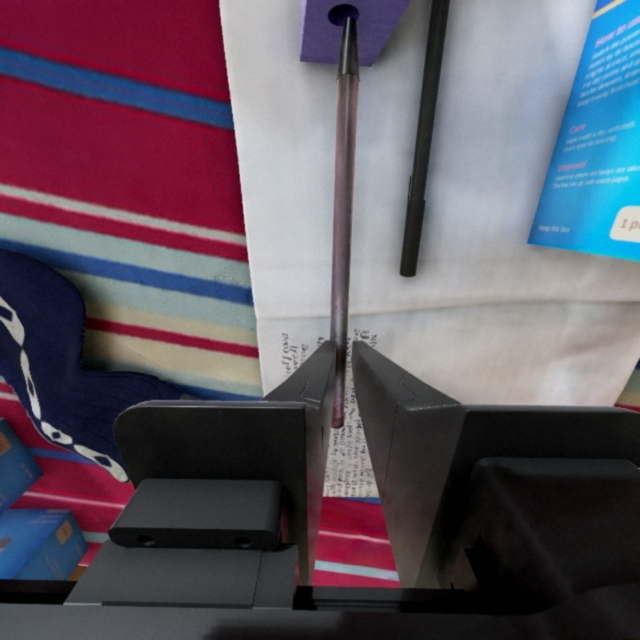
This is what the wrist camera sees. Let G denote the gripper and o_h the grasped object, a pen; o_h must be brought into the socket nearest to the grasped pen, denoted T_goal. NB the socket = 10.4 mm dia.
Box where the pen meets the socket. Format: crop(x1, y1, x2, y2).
crop(280, 0, 450, 170)
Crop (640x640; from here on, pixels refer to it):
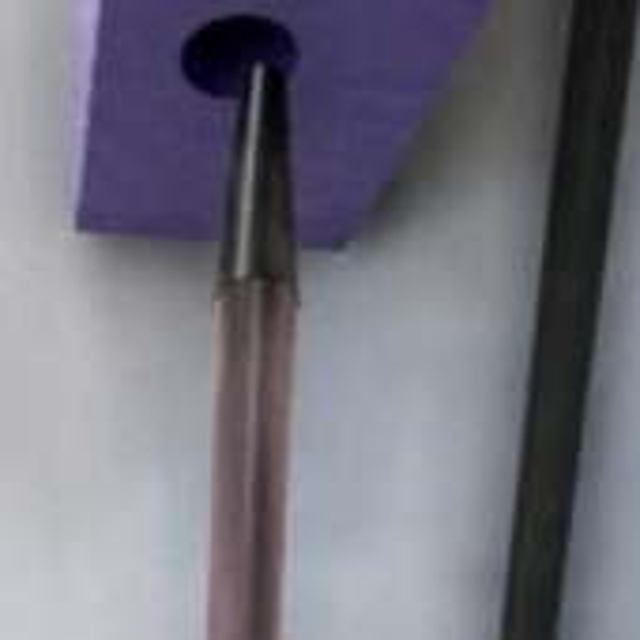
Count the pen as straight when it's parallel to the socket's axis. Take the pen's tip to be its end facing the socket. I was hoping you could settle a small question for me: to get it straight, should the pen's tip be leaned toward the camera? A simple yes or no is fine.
Yes
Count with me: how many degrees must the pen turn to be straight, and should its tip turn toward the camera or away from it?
9 degrees, toward the camera.
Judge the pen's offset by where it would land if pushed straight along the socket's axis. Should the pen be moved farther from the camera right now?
Yes
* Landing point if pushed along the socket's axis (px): [265, 32]
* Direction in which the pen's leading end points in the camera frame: [0.02, -0.97, -0.23]
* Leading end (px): [264, 71]
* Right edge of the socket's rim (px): [300, 56]
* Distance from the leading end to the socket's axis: 3.8 mm
